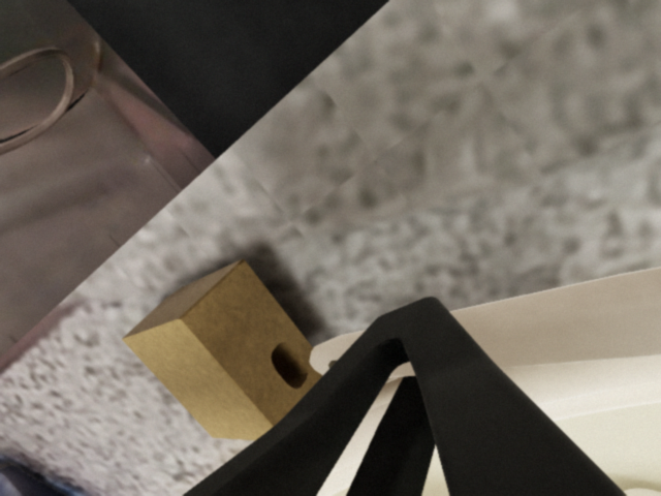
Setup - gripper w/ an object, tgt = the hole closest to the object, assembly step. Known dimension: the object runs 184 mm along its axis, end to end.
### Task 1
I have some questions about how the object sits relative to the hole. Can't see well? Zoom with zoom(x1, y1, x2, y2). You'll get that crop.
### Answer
zoom(190, 280, 340, 430)
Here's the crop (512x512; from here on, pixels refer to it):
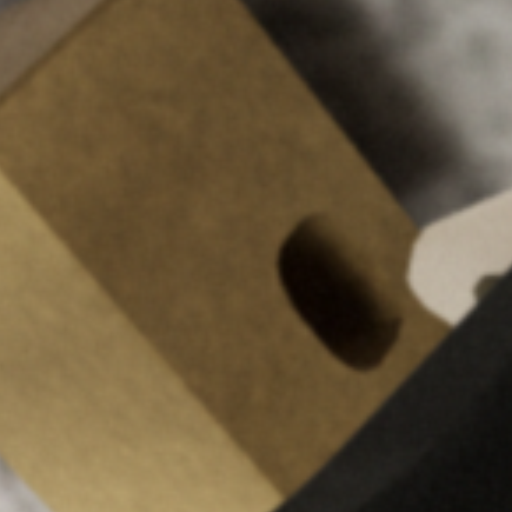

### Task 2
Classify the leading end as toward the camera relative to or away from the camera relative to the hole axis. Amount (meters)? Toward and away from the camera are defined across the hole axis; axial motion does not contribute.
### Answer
toward, 0.0049 m

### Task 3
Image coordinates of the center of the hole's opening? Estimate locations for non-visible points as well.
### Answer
(341, 291)

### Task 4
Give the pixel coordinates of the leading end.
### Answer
(427, 283)

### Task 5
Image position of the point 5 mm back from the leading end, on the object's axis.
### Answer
(472, 276)

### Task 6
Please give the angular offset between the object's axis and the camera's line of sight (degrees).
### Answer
43 degrees

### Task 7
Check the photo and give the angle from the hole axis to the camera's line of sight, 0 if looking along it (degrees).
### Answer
38 degrees

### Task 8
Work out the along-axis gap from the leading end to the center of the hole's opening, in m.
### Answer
0.0168 m

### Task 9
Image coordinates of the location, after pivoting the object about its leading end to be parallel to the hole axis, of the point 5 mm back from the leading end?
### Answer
(471, 277)

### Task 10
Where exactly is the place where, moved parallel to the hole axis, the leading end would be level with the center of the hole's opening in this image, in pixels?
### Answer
(297, 300)

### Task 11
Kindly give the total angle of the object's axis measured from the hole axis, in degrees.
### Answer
2 degrees
